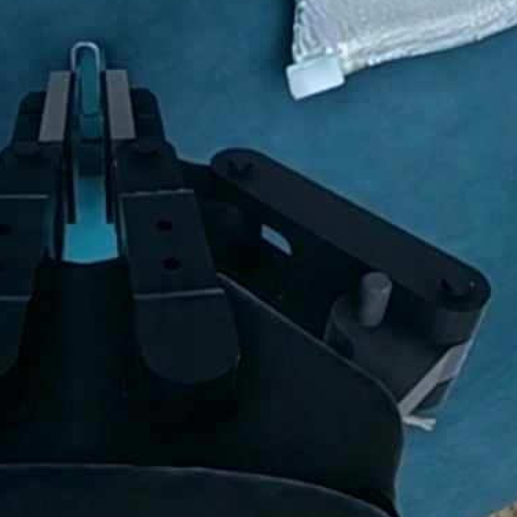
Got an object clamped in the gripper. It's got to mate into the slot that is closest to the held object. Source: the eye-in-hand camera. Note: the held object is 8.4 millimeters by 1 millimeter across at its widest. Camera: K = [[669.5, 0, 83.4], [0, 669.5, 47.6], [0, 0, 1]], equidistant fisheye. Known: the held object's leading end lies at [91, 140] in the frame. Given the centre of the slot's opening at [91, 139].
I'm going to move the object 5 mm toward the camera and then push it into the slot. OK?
No. That move goes the wrong way. Swing the object's rear end 4° right, pivoting on its leading end. Move the object 5 mm away from the camera. Then push it straight in.
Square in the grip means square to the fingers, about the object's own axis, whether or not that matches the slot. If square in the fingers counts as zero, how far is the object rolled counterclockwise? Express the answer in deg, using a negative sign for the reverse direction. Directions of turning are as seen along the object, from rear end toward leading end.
-1
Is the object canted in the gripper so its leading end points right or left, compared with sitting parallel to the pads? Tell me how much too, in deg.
0°
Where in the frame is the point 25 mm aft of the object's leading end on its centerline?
[87, 54]
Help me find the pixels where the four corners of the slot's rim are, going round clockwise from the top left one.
[71, 135], [111, 137], [111, 143], [71, 142]
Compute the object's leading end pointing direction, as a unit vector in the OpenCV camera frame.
[0.05, 0.93, 0.37]
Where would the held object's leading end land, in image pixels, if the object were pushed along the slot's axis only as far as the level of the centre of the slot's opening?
[91, 149]
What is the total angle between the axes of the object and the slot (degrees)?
4°
